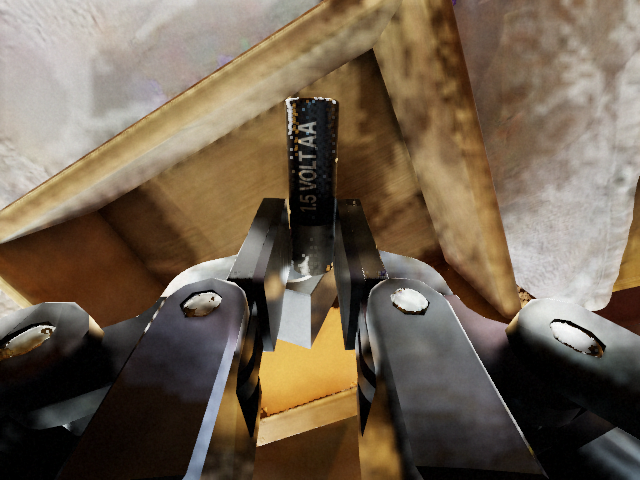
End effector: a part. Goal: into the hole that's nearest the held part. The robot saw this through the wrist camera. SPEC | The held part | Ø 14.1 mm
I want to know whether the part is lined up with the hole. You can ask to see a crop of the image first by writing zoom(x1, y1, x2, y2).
zoom(160, 80, 420, 340)
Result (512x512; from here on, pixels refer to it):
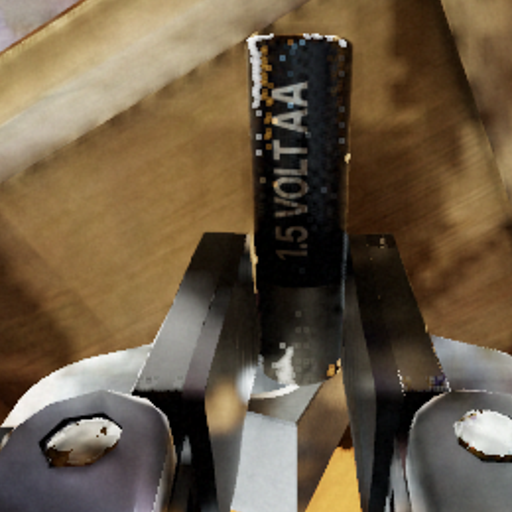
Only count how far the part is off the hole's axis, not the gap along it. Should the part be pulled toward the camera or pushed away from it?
pushed
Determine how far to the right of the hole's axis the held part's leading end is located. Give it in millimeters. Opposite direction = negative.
+7.2
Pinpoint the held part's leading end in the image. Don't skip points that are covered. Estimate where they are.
(300, 371)
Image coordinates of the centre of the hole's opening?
(260, 369)
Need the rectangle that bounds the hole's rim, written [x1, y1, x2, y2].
[219, 349, 300, 393]
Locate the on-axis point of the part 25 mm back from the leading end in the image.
(300, 230)
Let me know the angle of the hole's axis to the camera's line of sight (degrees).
58°
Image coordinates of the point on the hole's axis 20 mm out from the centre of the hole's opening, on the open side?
(256, 266)
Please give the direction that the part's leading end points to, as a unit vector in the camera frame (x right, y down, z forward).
[-0.01, 0.91, 0.42]
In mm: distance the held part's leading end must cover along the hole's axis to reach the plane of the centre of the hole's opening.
2.4 mm
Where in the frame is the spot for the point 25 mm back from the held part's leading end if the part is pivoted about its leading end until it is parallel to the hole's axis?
(301, 230)
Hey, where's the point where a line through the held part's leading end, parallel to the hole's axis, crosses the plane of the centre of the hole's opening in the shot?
(300, 382)
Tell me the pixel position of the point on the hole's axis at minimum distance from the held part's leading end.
(259, 358)
